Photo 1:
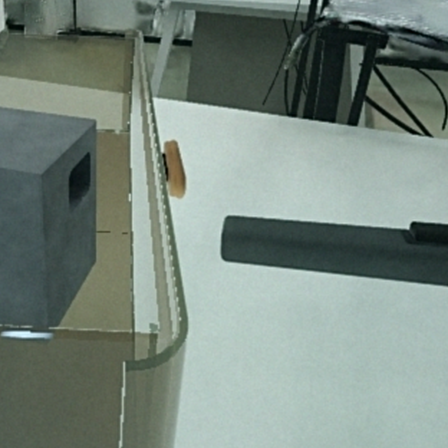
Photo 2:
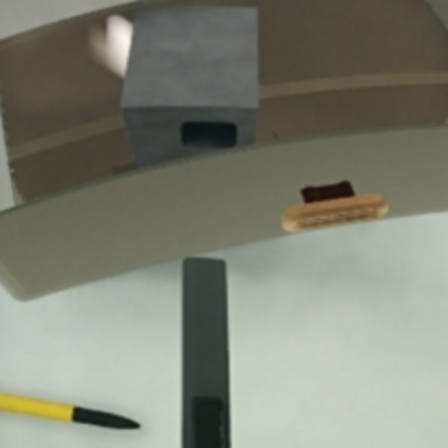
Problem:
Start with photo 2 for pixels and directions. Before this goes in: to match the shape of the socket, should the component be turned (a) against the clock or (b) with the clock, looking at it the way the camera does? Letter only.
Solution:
a

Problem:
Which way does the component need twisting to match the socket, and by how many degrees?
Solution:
Counterclockwise, 6.6°

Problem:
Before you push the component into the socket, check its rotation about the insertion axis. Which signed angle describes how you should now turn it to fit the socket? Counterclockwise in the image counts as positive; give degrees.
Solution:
+6.6°

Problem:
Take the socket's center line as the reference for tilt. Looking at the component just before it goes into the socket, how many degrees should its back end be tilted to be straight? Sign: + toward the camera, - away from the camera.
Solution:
-4.7°

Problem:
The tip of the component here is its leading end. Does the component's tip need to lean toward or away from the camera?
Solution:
It needs to lean toward the camera.

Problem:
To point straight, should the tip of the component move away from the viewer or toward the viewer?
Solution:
toward

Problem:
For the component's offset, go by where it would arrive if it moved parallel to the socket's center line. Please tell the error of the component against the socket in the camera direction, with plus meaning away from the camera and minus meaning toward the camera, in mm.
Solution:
+9.5 mm

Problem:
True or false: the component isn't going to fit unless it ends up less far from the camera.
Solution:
True

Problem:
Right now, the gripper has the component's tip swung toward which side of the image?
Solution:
Left
